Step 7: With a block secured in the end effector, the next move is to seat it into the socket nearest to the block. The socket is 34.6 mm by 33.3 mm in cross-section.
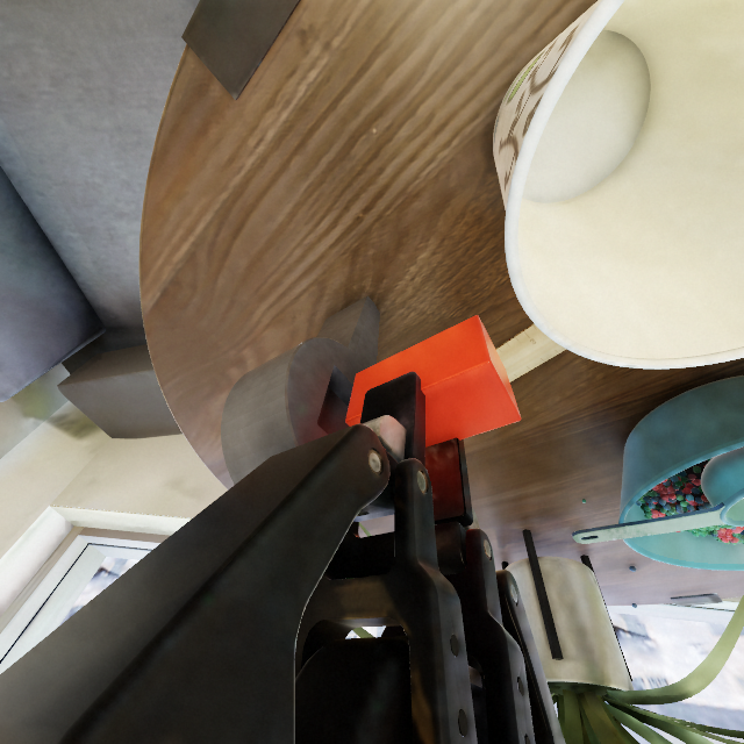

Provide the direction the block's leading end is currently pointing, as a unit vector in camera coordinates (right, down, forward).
[-0.83, 0.36, 0.42]

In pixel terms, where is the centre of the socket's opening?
[352, 417]

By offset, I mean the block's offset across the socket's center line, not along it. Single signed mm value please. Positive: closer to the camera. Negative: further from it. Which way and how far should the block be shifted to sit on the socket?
5.9

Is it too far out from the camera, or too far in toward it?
Too far out from the camera, 5.9 mm.

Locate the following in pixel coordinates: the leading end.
[369, 417]

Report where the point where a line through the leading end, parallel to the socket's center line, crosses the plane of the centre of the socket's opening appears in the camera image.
[361, 421]

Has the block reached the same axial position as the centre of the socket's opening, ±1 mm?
no

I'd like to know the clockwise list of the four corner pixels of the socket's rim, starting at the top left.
[334, 364], [378, 412], [370, 473], [316, 423]

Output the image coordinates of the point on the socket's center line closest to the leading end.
[361, 414]

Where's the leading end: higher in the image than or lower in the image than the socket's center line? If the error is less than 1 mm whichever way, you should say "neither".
lower

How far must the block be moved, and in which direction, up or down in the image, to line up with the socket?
2.8 mm up

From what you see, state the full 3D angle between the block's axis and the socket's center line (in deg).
1
